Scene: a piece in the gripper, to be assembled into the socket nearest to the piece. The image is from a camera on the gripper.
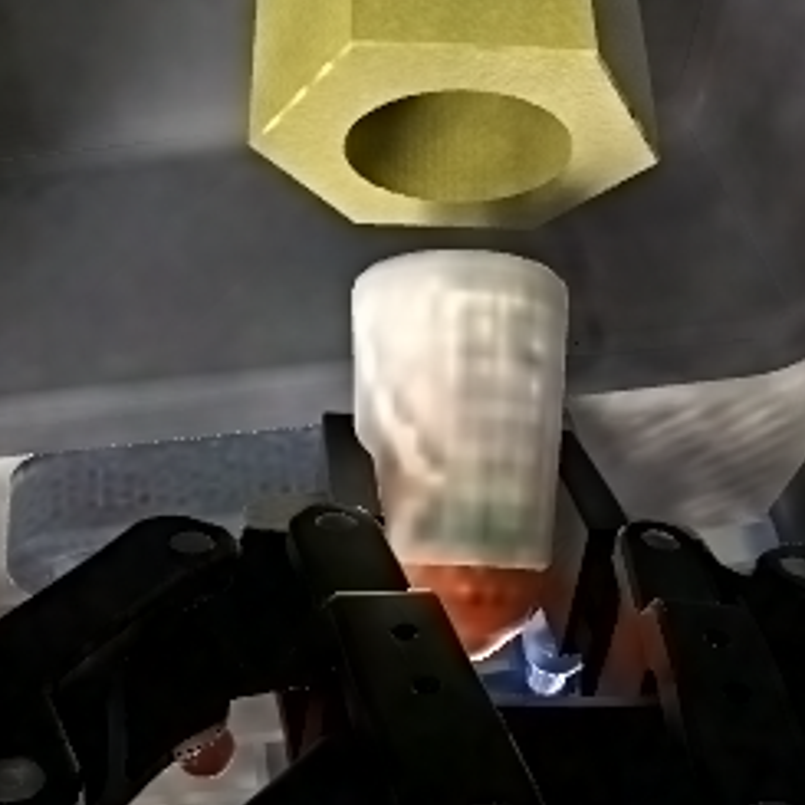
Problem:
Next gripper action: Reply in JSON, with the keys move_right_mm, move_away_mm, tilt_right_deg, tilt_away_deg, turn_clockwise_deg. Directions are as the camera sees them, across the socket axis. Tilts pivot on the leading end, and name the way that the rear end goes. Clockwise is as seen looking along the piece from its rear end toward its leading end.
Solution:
{"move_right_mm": 0.1, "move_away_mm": -11.0, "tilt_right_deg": 1, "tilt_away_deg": -4, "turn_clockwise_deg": 0}
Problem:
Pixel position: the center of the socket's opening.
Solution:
(458, 151)
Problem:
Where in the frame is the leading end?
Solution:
(460, 281)
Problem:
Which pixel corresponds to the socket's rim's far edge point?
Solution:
(459, 202)
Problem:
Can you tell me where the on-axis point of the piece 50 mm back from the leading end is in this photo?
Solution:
(450, 593)
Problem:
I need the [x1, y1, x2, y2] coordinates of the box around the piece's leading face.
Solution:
[355, 244, 564, 311]
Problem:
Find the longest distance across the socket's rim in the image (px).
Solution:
229 px
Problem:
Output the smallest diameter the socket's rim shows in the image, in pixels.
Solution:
112 px
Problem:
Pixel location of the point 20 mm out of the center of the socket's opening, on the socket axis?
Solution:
(461, 267)
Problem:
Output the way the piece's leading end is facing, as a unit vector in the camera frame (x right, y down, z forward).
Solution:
[0.07, -0.98, 0.17]
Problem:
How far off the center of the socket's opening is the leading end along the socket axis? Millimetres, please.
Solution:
17.9 mm
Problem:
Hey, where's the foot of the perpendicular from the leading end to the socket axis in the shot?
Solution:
(460, 254)
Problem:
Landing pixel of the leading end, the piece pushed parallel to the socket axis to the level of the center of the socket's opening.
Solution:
(458, 182)
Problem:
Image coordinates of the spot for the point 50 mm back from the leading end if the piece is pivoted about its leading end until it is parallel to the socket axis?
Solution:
(456, 592)
